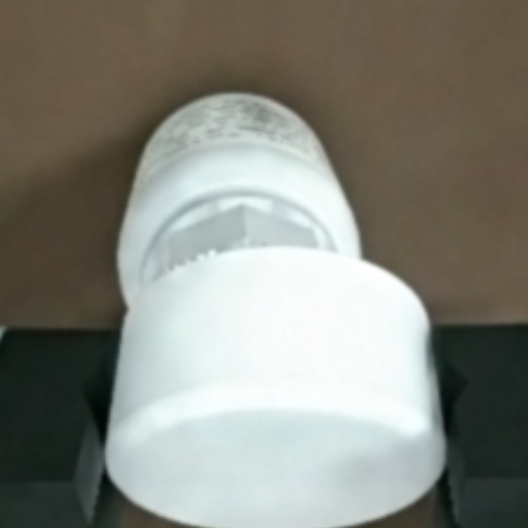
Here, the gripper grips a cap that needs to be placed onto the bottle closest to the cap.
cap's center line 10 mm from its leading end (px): [277, 432]
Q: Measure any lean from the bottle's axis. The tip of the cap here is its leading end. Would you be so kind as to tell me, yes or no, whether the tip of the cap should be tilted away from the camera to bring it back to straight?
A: Yes
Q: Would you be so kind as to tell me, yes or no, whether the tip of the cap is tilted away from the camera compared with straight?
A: No
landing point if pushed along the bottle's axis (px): [269, 284]
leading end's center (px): [277, 337]
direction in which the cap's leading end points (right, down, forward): [-0.02, -0.77, 0.64]
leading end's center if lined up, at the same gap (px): [252, 394]
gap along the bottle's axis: 12 mm
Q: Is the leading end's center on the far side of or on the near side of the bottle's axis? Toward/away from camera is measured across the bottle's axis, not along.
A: near side
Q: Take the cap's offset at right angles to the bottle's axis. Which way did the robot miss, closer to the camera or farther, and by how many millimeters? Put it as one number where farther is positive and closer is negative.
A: -6 mm
